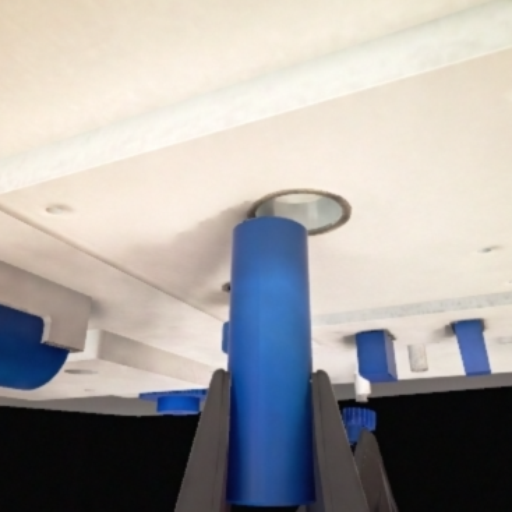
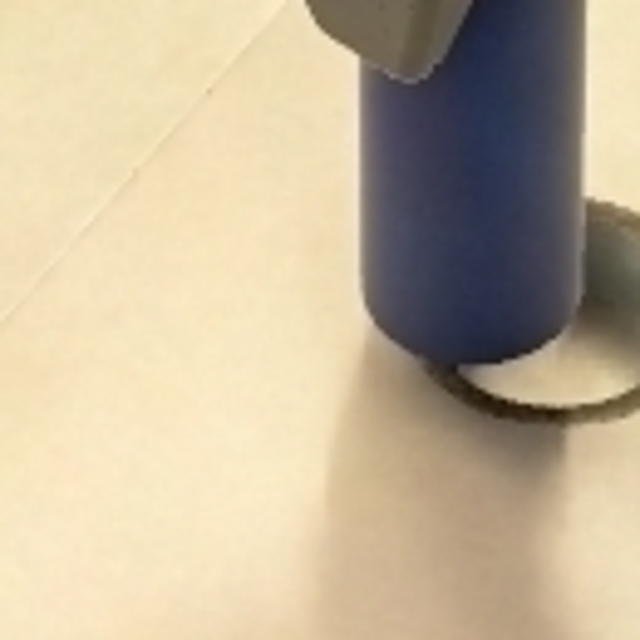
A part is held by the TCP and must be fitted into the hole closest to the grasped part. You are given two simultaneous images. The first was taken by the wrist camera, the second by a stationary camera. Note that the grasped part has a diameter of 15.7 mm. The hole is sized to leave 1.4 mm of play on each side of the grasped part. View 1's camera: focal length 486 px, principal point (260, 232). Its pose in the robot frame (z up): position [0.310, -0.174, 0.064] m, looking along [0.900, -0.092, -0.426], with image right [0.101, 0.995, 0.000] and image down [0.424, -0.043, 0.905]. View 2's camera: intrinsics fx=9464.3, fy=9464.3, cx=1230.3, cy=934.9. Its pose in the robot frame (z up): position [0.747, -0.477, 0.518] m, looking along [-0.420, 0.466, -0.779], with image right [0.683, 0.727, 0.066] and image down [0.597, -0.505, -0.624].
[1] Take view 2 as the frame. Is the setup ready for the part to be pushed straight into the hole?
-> Not yet. Move the part 6.0 mm right and 2.3 mm away from the camera. Then slide it straight in.
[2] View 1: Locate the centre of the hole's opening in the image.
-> (298, 215)
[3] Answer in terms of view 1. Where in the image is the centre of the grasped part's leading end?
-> (269, 231)
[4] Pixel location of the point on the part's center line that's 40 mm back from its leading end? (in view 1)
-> (270, 441)
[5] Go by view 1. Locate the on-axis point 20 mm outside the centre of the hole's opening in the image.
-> (301, 305)
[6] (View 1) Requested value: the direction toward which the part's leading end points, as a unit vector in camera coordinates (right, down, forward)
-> [0.01, -0.91, 0.42]
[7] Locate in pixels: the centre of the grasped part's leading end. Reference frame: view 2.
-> (471, 287)
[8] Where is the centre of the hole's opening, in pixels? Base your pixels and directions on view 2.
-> (555, 310)
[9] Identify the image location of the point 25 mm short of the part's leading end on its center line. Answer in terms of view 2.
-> (472, 44)
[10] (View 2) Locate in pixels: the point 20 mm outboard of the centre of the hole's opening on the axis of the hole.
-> (558, 116)
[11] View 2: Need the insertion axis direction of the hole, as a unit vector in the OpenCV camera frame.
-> [-0.07, 0.62, 0.78]
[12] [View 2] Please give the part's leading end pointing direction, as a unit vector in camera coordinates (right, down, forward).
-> [-0.07, 0.61, 0.79]
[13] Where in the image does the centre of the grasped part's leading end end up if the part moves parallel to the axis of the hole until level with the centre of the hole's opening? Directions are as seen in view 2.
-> (470, 333)
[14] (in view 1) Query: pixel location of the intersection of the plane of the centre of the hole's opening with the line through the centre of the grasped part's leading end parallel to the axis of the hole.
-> (269, 211)
